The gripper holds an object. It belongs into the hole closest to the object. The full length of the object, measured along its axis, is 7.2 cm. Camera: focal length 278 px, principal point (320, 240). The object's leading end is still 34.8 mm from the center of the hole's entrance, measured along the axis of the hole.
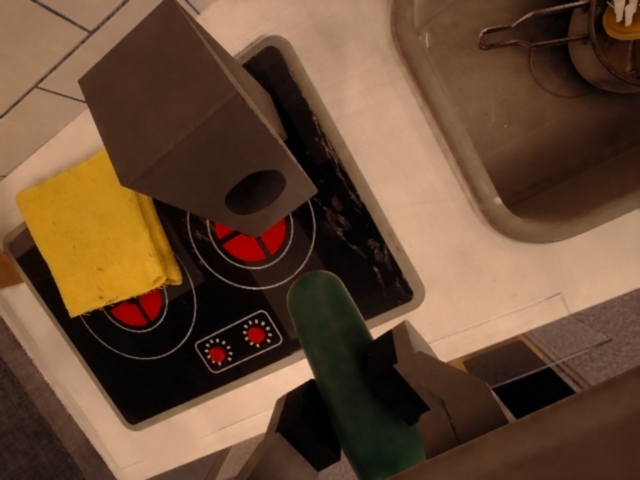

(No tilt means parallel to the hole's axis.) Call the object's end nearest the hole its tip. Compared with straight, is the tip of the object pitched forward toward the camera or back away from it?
The tip is pitched back away from the camera.
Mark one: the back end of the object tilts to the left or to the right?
left
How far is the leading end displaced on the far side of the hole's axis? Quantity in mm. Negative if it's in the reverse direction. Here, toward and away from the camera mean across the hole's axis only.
15
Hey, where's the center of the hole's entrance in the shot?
(257, 193)
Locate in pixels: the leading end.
(306, 276)
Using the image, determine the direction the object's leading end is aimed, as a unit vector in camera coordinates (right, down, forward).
[-0.41, -0.75, 0.52]
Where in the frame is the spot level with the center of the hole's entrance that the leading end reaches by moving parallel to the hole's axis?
(266, 210)
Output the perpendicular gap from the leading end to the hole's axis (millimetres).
15 mm
